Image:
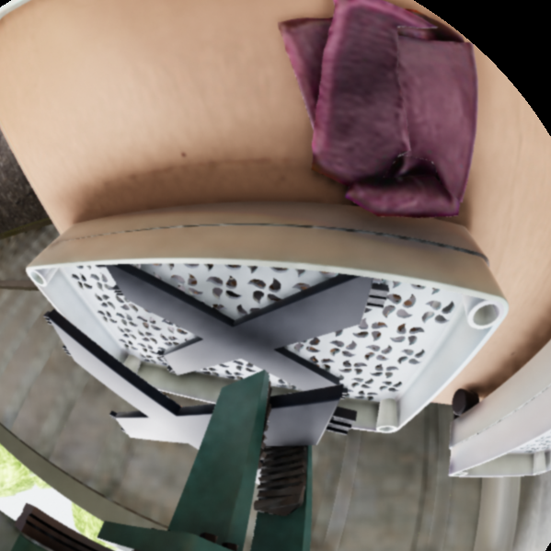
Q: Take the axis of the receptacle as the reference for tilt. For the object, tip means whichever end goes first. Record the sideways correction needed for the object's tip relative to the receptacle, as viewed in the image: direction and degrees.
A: Left, 7°

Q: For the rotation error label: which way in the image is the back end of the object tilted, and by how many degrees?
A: Left, 7°

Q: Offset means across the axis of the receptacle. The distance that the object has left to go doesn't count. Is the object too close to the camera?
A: No.

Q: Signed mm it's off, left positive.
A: 10 mm

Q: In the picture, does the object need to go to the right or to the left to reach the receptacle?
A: It needs to go to the right.

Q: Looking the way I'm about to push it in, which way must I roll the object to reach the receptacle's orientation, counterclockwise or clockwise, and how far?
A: Counterclockwise, 3°.

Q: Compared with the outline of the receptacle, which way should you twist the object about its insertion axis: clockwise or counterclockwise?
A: Twist it counterclockwise.

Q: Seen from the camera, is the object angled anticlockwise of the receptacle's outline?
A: No

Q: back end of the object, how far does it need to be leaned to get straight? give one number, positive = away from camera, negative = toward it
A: +9°

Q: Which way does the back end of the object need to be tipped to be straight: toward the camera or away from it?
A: The back end needs to be tipped away from the camera.

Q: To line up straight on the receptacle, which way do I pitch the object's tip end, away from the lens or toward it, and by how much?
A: Toward the lens, 9°
